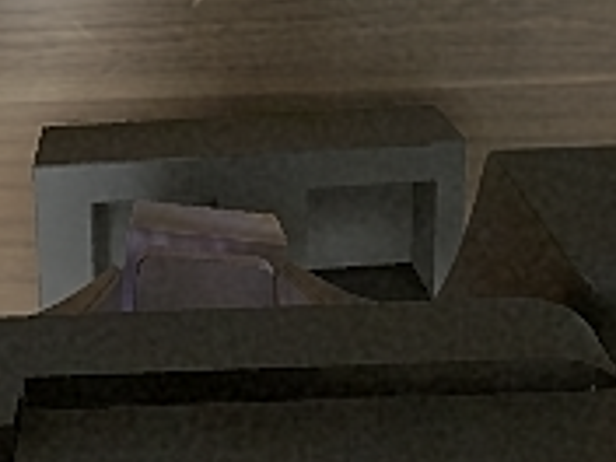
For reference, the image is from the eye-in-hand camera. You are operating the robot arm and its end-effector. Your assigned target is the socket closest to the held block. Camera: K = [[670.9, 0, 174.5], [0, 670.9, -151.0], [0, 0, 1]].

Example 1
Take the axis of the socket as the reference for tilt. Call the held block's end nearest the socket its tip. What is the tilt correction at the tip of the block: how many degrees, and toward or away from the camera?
19° toward the camera
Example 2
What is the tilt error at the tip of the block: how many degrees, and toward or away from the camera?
19° away from the camera
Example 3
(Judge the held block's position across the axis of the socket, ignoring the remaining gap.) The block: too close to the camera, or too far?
Too close
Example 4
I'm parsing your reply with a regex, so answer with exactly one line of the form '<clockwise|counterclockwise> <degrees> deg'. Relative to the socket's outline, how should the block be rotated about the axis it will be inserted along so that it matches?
counterclockwise 7 deg
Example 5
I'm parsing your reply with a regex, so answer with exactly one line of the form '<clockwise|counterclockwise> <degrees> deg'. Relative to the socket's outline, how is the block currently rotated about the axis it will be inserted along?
clockwise 7 deg
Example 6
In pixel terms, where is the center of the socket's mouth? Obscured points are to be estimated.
(159, 260)
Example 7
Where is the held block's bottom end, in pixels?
(199, 285)
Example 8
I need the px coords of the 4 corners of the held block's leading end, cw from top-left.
(135, 199), (275, 214), (266, 376), (119, 359)
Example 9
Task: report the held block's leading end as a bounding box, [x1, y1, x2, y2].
[119, 199, 275, 376]
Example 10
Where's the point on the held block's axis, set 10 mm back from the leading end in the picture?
(200, 305)
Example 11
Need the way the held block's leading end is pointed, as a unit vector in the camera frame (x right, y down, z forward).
[0.01, 0.22, 0.98]
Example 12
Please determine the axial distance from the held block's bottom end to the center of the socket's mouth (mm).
19.6 mm
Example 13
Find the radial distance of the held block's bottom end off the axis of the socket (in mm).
11.8 mm
